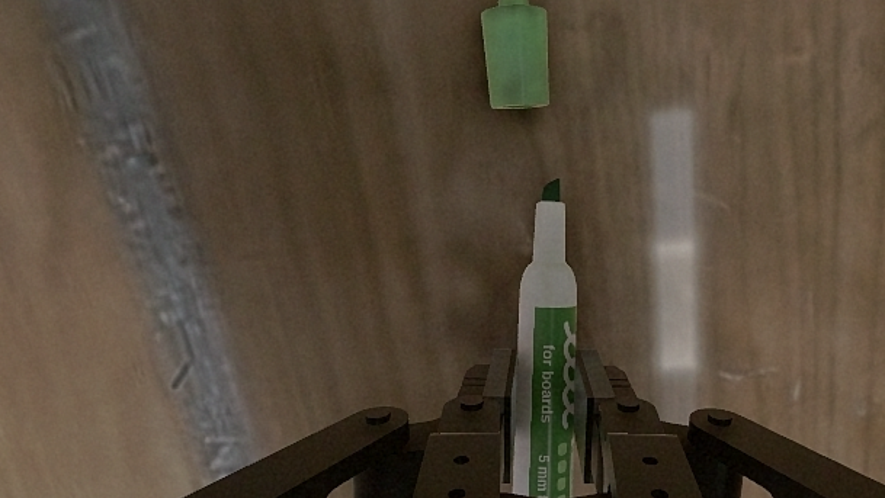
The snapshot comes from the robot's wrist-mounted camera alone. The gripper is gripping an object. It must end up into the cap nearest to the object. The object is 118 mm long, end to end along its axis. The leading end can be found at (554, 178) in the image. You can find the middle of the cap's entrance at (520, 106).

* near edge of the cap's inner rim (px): (519, 105)
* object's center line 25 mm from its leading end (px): (551, 268)
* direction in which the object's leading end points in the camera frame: [0.03, -1.00, -0.10]
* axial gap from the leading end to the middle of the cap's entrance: 19.5 mm
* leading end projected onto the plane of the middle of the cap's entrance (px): (550, 104)
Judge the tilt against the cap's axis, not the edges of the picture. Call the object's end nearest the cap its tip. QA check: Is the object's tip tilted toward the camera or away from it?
The tip is tilted 10° away from the camera.
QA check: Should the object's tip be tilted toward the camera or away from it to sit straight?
The tip should be tilted 10° toward the camera.
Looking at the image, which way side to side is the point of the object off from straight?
Right
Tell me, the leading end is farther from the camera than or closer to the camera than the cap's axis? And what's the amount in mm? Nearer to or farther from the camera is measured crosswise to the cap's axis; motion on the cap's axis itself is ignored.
Hard to tell from this view: probably between 11.0 mm closer and 12.0 mm farther. I'd look again from closer, or from another side.
